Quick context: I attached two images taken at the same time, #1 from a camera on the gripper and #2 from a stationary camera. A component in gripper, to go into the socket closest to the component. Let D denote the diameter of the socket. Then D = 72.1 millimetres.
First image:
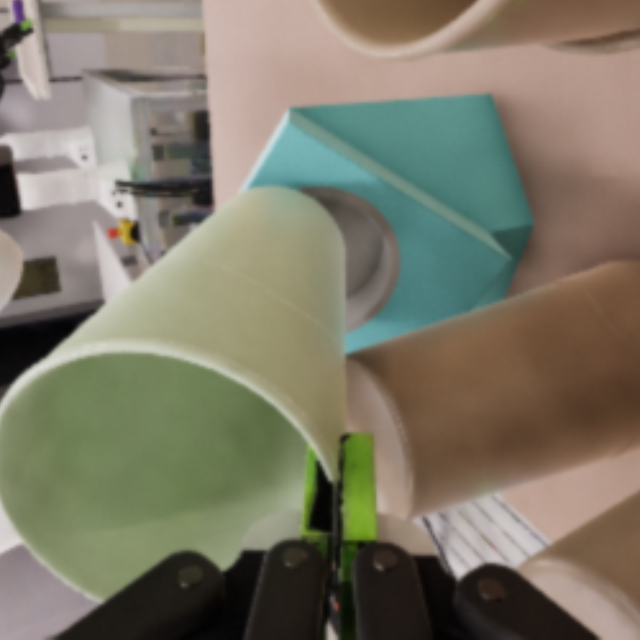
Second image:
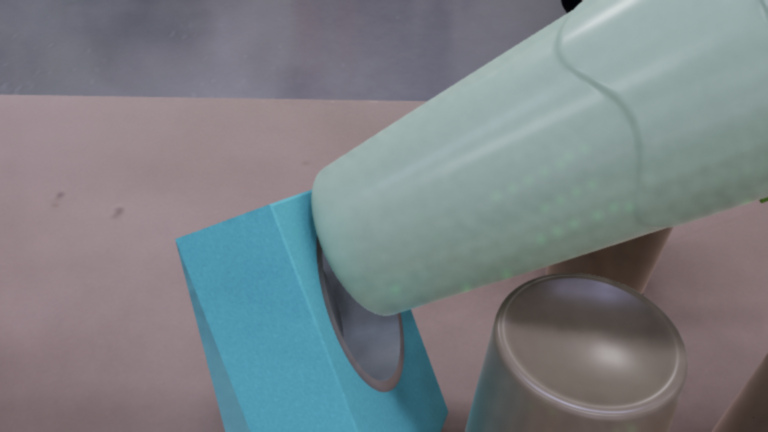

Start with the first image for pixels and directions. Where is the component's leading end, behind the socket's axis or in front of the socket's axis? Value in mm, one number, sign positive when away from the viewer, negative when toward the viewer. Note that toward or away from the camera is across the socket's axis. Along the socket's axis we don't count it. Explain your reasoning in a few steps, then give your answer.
The first image: leading end at (275, 252), socket at (318, 266)
The second image: leading end at (359, 240), socket at (364, 295)
Let g be the gap along the axis, d the offset away from the first image's camera, and s the offset to the right in the first image
s ≈ -20.7 mm
In the first image it looks -8.5 mm out along the axis: 0.39 g + 0.92 d + 0.08 s = -8.5
In the second image it looks 4.3 mm out along the axis: 0.93 g - 0.27 d + 0.24 s = 4.3
Solving: g = 7.0 mm, d = -10.4 mm
Answer: -10.4
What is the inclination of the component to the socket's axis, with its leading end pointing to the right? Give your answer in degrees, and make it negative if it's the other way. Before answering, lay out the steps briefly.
Leading end at (275, 252)
50 mm back along its center line: (254, 299)
If it were straight, that would be at (271, 297)
The difference has a component of 17.5 px to the left
At about 2.48 px/mm, that's 17.5 / 2.48 = 7.1 mm
Its rear end leans asin(7.1 / 50) = 8° that way, so its leading end points to the right
Answer: 8
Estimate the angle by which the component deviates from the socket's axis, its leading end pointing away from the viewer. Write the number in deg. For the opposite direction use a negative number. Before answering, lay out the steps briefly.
Leading end at (275, 252)
50 mm back along its center line: (254, 299)
If it were straight, that would be at (271, 297)
The difference has a component of 2.4 px away from the viewer
At about 2.24 px/mm, that's 2.4 / 2.24 = 1.1 mm
Its rear end leans asin(1.1 / 50) = 1° that way, so its leading end points toward the viewer
Answer: -1
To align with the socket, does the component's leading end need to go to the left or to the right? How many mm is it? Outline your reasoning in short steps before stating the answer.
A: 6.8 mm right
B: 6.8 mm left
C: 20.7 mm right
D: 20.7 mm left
Leading end at (275, 252), socket at (318, 266)
Gap along the axis ≈ 7.0 mm
Pushed straight in, it lands at (275, 247)
Its miss has a component of 42.1 px to the left
Scale that way ≈ 2.03 px/mm
Offset = 42.1 / 2.03 = 20.7 mm
Answer: C
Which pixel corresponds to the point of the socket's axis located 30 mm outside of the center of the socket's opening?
(320, 292)
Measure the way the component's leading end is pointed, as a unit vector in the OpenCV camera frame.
[0.14, -0.41, 0.90]
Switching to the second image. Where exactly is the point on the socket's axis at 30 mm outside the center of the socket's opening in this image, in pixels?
(430, 275)
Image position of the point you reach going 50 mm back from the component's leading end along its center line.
(465, 191)
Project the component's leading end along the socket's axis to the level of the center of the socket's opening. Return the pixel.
(344, 245)
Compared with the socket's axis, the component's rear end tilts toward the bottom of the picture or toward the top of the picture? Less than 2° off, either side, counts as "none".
up
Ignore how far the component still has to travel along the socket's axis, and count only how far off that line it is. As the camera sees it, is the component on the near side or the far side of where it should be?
the near side
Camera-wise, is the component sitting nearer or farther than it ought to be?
nearer
